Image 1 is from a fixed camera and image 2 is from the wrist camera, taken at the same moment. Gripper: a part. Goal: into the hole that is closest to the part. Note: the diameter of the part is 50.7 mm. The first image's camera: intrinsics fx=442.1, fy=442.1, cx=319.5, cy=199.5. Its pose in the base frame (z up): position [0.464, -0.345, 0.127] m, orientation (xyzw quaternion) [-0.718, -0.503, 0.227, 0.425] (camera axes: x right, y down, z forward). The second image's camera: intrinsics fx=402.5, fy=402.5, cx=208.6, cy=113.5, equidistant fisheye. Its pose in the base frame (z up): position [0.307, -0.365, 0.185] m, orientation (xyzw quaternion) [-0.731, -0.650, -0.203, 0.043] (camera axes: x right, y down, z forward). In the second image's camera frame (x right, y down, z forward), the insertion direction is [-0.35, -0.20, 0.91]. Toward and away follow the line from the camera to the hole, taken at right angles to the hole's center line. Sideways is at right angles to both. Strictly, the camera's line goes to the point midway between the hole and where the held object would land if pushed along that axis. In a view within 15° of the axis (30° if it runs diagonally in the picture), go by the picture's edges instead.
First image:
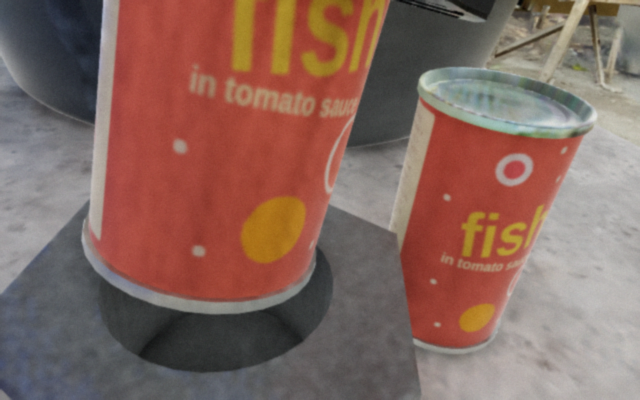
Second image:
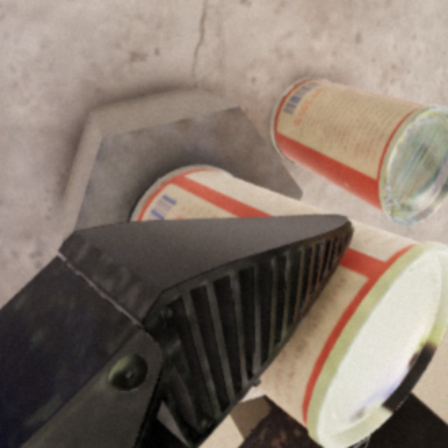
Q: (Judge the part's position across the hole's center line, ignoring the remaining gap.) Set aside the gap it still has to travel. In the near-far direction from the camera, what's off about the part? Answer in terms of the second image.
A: It's too near the camera.

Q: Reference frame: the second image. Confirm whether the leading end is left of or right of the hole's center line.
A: Left

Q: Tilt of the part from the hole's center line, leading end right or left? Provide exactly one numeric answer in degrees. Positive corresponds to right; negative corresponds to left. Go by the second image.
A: -12.7
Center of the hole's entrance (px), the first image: [222, 275]
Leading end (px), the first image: [206, 241]
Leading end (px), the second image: [192, 232]
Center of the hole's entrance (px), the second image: [192, 230]
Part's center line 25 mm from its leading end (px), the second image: [231, 258]
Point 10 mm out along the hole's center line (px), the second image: [201, 242]
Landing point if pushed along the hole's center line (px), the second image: [185, 223]
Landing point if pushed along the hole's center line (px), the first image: [208, 266]

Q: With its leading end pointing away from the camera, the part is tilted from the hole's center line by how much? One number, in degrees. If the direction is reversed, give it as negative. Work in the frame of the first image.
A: -6.5

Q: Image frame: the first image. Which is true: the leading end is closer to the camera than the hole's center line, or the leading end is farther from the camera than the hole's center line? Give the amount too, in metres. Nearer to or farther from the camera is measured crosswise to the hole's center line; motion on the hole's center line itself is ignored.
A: 0.0033 m farther
